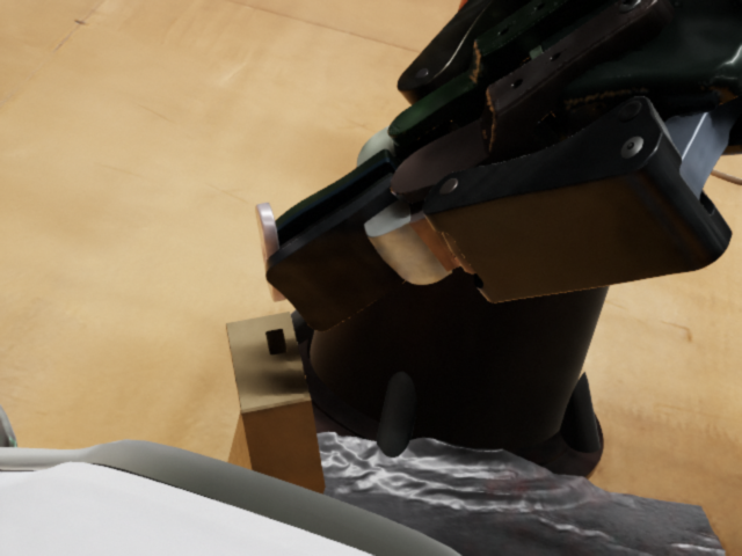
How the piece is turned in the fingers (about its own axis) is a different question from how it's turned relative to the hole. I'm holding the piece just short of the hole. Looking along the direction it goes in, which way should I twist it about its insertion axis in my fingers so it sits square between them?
Clockwise
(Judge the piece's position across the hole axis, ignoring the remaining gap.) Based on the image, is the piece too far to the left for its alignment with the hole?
No
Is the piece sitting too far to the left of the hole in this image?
No
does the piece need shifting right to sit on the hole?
no
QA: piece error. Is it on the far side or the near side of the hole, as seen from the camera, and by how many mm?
Near side, 7 mm
